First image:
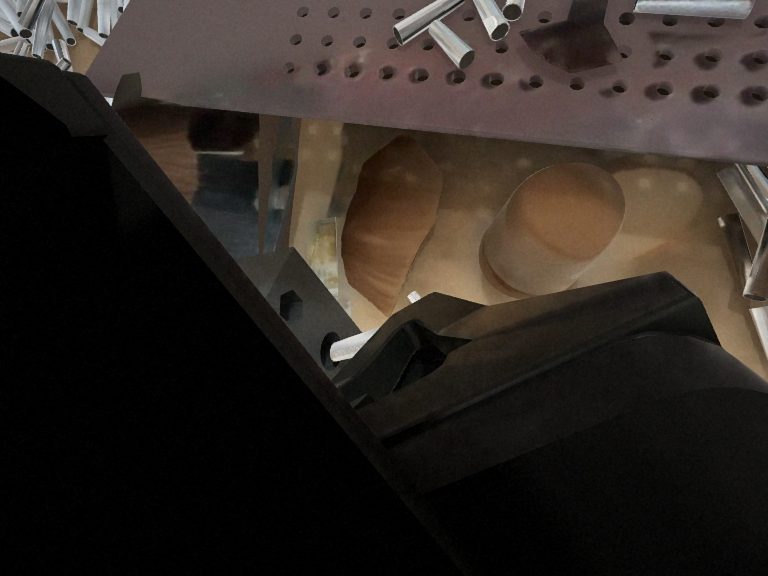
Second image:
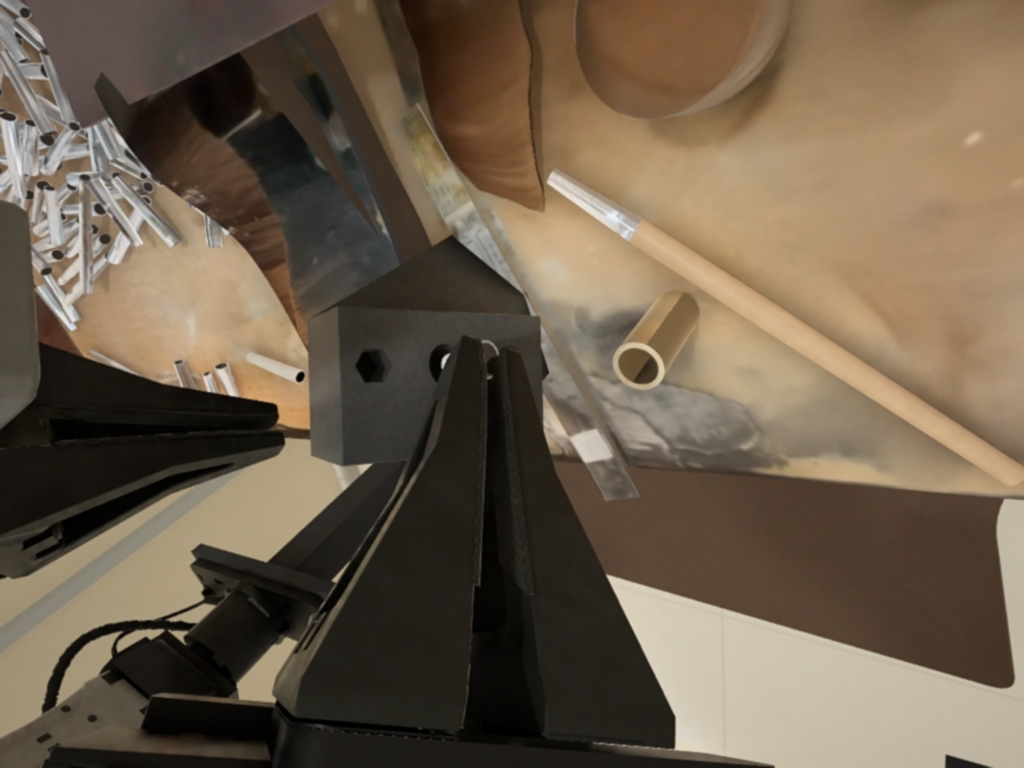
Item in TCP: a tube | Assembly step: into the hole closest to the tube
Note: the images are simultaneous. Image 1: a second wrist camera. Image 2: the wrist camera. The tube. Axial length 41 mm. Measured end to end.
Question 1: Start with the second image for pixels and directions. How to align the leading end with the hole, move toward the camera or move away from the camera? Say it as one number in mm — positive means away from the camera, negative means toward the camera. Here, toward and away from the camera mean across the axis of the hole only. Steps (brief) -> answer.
The second image: leading end at (449, 365), hole at (445, 365)
The first image: leading end at (335, 351), hole at (331, 351)
Let g be the gap along the axis, d the offset away from the second image's camera, and s the offset downward in the second image
s ≈ 0.1 mm
In the second image it looks 1.0 mm out along the axis: 0.44 g + 0.9 d = 1.0
In the first image it looks 1.3 mm out along the axis: 0.79 g + 0.52 d - 0.32 s = 1.3
Solving: g = 1.4 mm, d = 0.4 mm
Final answer: -0.4
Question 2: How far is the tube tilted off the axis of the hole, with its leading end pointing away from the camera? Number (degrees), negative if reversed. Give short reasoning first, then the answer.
Leading end at (449, 365)
30 mm back along its center line: (474, 361)
If it were straight, that would be at (503, 359)
The difference has a component of 27.1 px toward the camera
At about 3.57 px/mm, that's 27.1 / 3.57 = 7.6 mm
Its back end leans asin(7.6 / 30) = 15° that way, so its leading end points away from the camera
Final answer: 15
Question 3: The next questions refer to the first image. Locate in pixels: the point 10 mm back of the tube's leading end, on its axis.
(357, 345)
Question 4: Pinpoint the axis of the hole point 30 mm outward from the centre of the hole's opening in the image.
(417, 345)
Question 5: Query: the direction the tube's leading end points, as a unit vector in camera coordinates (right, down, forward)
[-0.72, 0.28, 0.64]
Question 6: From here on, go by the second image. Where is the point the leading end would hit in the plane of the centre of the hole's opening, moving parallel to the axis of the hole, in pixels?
(447, 365)
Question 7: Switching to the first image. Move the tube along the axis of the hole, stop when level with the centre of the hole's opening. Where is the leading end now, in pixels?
(331, 351)
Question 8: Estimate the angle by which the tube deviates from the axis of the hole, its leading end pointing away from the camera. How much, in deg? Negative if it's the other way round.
12
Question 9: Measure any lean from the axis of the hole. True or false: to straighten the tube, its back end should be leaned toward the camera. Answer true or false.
false
